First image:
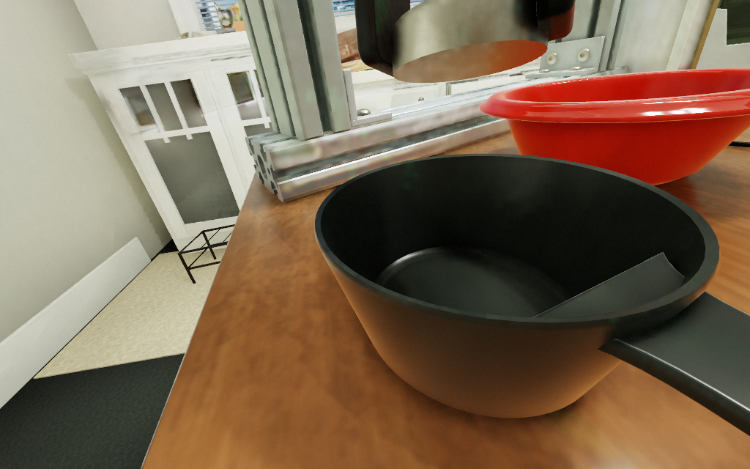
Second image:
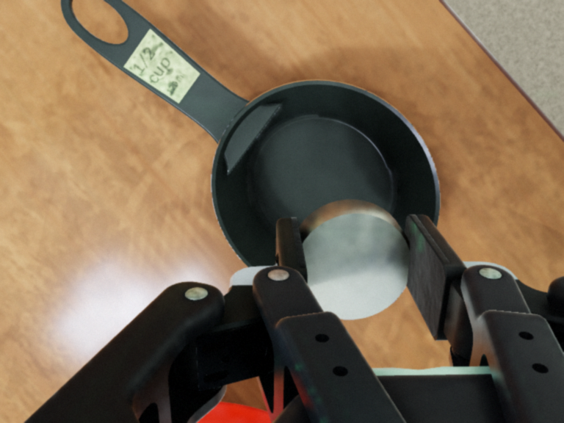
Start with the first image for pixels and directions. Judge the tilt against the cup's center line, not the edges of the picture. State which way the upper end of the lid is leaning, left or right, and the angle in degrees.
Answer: Left, 2 degrees

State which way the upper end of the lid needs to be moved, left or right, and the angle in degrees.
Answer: Right, 2 degrees

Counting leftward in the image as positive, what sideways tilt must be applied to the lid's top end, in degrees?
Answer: -2°

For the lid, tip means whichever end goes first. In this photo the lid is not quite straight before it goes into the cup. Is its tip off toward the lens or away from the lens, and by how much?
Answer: Toward the lens, 12°

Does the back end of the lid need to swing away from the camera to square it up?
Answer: No

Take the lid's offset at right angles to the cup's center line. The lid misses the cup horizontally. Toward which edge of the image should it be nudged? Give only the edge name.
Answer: right

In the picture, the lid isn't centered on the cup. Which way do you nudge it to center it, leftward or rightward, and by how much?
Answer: Rightward, 2.4 mm

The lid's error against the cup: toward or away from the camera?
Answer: Away

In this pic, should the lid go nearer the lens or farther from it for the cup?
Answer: Nearer
